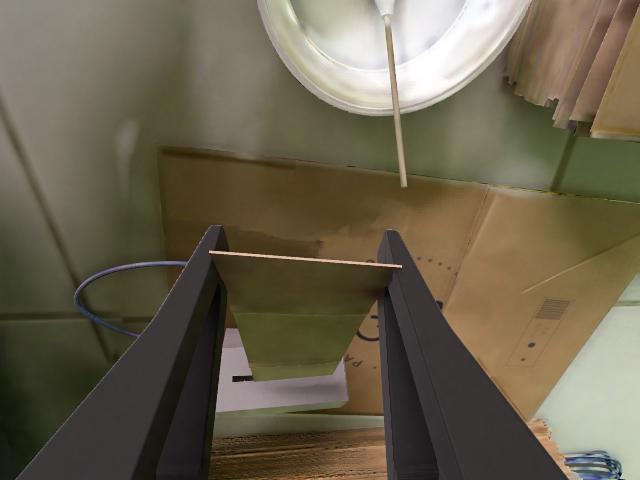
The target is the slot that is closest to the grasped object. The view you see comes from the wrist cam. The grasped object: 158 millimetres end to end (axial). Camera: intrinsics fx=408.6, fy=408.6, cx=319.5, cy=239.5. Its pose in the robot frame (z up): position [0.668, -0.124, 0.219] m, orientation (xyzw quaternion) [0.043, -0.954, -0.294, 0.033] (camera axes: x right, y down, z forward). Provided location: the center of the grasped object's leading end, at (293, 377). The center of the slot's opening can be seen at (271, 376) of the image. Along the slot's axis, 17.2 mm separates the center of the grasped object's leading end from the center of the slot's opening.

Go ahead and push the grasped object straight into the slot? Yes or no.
No. Tilt the grasped object's back end 4° right, pivoting on its leading end. Shift the grasped object 12.2 mm left and 3.8 mm up in the image. Then guide it straight in.
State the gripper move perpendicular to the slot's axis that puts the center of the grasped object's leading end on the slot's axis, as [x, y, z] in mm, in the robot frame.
[12.2, -2.0, -3.1]
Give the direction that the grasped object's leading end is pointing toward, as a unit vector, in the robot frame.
[-0.03, 0.89, -0.46]
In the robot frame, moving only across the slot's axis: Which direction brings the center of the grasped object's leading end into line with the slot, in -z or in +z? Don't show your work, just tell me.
-z
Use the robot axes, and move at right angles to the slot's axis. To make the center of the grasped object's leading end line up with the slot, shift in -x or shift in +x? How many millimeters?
+x, 12.2 mm
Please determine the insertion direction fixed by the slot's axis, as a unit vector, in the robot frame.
[0.03, 0.90, -0.44]
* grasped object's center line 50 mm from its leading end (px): (295, 358)
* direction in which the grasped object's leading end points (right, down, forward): [-0.07, 0.48, 0.88]
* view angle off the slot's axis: 11°
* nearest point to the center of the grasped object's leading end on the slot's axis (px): (273, 370)
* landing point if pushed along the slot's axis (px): (291, 383)
